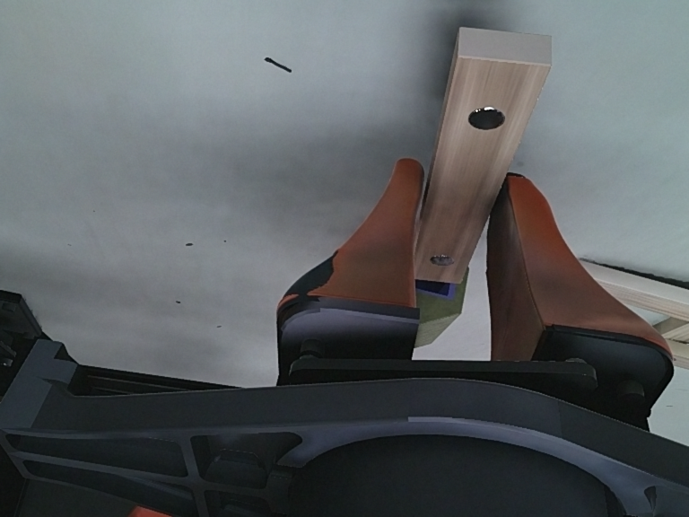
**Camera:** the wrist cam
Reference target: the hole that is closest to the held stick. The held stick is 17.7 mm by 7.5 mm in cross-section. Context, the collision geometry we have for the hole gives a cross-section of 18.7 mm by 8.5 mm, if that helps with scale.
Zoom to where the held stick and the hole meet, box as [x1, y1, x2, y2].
[340, 170, 560, 390]
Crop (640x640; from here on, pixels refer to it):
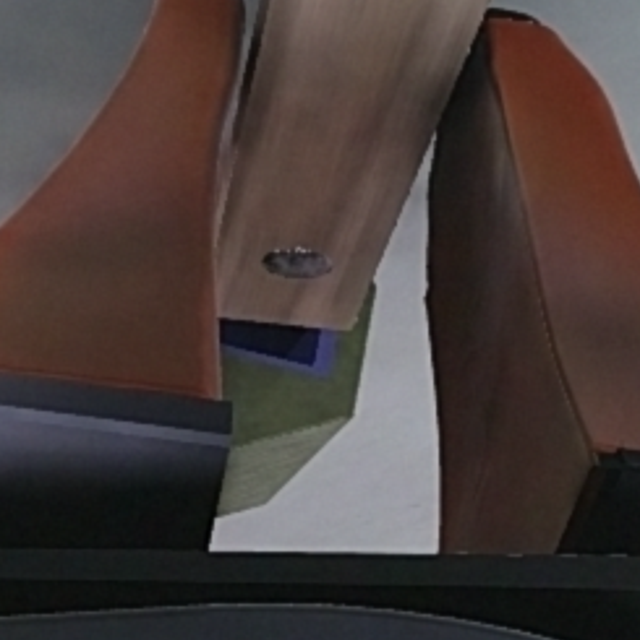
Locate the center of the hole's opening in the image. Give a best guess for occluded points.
[248, 318]
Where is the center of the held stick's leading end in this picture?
[277, 296]
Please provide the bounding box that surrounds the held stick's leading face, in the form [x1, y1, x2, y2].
[199, 259, 354, 333]
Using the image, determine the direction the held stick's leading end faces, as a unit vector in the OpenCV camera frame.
[0.01, 0.41, 0.91]
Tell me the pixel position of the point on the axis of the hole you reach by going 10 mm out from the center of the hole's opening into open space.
[266, 293]
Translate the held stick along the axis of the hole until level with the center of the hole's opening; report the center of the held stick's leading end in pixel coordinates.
[240, 348]
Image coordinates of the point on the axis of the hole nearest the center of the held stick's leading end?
[286, 264]
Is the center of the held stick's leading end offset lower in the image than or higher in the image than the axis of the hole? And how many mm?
lower, 4 mm
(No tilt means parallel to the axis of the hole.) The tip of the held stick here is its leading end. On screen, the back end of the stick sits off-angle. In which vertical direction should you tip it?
Down
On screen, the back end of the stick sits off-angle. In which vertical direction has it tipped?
Up
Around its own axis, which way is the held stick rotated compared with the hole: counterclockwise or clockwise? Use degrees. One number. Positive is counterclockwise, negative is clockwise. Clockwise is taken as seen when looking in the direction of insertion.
+6
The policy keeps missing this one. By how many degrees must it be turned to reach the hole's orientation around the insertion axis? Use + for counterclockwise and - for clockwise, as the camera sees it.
-6°
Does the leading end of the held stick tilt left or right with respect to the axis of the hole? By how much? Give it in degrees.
right, 6 deg
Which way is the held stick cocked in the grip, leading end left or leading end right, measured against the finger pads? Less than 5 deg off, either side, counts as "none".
none
